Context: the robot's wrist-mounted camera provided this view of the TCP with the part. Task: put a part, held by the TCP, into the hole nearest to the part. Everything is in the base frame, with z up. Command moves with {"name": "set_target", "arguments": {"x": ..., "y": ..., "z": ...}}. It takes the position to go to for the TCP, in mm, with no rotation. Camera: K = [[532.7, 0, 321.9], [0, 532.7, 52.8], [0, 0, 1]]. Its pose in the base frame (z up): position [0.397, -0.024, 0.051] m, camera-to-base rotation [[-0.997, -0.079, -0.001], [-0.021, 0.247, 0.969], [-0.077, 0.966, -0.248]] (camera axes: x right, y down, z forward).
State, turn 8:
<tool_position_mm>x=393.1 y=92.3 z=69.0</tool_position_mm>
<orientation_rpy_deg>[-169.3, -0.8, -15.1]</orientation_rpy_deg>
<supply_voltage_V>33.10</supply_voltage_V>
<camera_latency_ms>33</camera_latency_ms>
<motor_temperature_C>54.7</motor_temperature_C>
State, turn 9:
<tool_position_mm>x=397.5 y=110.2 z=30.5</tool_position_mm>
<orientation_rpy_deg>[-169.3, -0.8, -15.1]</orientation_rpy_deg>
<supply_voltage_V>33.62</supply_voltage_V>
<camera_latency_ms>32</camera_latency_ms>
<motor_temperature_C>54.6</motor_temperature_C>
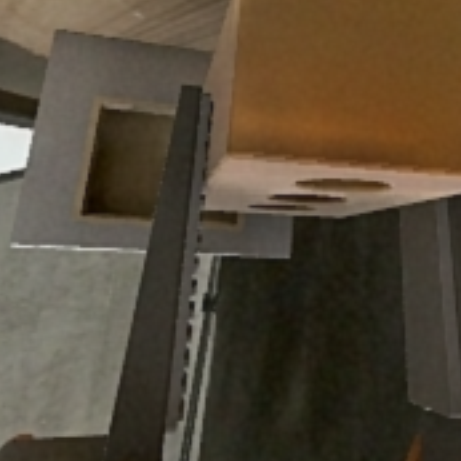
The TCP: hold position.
{"name": "set_target", "arguments": {"x": 397.5, "y": 110.2, "z": 30.5}}

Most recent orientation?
[-169.3, -0.8, -15.1]

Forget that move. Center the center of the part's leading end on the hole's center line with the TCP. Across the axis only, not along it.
{"name": "set_target", "arguments": {"x": 428.5, "y": 101.2, "z": 35.1}}
